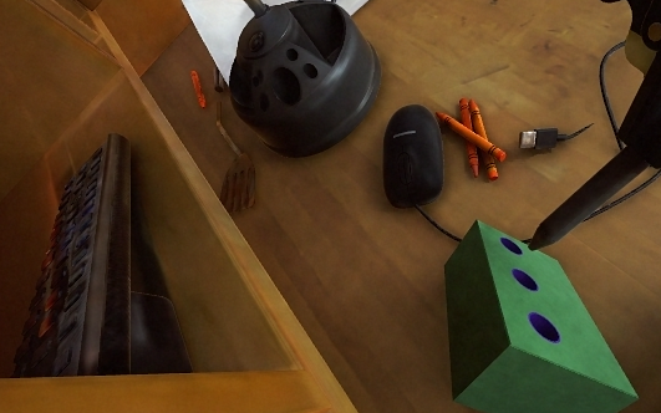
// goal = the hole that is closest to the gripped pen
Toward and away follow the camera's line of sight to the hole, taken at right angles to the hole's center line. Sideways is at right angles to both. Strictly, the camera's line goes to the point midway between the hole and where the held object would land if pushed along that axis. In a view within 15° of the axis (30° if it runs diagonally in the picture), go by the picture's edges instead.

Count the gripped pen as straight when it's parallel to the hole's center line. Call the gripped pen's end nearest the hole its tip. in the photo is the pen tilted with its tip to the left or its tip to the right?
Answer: left

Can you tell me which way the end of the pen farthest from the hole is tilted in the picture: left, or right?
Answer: Right

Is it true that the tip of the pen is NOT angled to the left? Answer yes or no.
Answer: no

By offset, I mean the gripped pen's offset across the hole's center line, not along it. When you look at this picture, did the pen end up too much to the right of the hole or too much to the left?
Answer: left

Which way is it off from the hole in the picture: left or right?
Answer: Left
